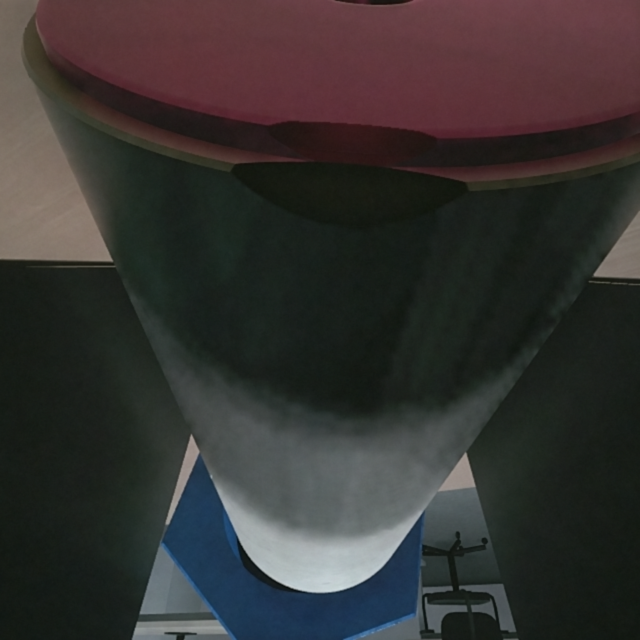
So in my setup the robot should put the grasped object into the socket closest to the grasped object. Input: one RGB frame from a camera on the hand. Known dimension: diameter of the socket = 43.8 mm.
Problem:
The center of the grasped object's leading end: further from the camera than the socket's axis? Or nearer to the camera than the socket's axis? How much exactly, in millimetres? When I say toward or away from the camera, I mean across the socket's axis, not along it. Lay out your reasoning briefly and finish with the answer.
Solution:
Leading end at [319, 491], socket at [303, 500]
Gap along the axis ≈ 15.9 mm
Pushed straight in, it lands at [318, 508]
Its miss has a component of 8.3 px nearer to the camera
Scale that way ≈ 3.8 px/mm
Offset = 8.3 / 3.8 = 2.2 mm
So: Nearer, 2.2 mm
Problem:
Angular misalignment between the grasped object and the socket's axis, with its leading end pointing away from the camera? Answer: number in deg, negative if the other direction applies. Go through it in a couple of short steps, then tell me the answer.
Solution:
Leading end at [319, 491]
50 mm back along its center line: [329, 384]
If it were straight, that would be at [327, 392]
The difference has a component of 7.6 px further from the camera
At about 5.66 px/mm, that's 7.6 / 5.66 = 1.3 mm
Its tail end leans asin(1.3 / 50) = 1° that way, so its leading end points nearer to the camera
So: -1
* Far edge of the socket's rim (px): [306, 426]
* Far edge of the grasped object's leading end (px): [321, 412]
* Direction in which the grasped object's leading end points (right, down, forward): [-0.03, 0.64, 0.77]
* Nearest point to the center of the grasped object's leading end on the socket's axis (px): [302, 481]
